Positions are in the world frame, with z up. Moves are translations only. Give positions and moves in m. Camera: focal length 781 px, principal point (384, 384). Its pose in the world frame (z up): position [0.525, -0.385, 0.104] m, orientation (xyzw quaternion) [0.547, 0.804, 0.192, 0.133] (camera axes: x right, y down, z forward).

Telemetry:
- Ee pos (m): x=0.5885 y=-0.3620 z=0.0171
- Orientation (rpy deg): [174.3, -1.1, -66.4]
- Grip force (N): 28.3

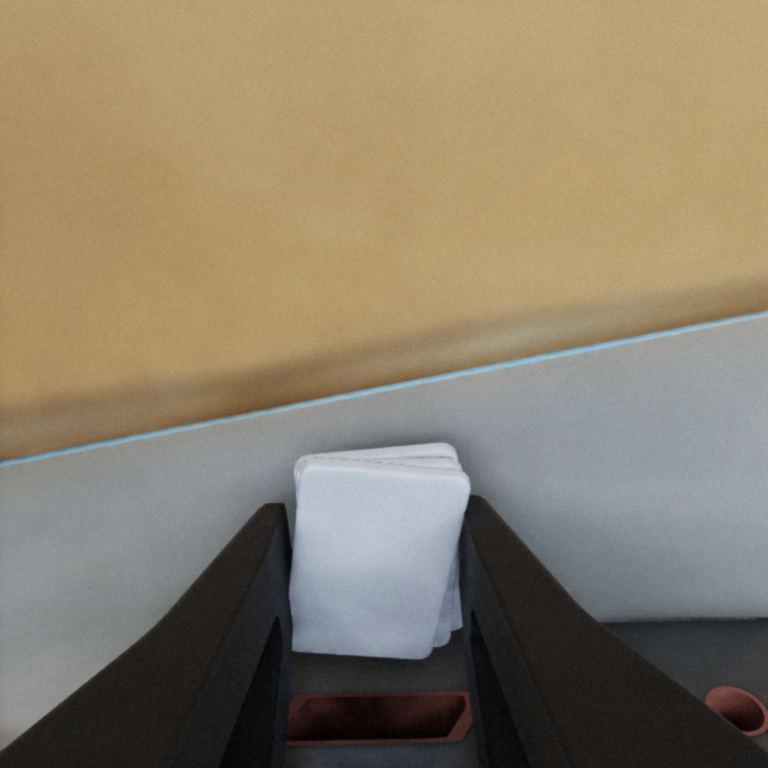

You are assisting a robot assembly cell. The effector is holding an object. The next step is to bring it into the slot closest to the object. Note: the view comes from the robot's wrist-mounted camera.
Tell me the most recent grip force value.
28.3 N

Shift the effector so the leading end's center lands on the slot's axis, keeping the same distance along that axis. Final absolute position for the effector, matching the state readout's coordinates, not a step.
x=0.5886 y=-0.3622 z=0.0230

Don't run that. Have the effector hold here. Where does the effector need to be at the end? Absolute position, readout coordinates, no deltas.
x=0.5885 y=-0.3620 z=0.0171
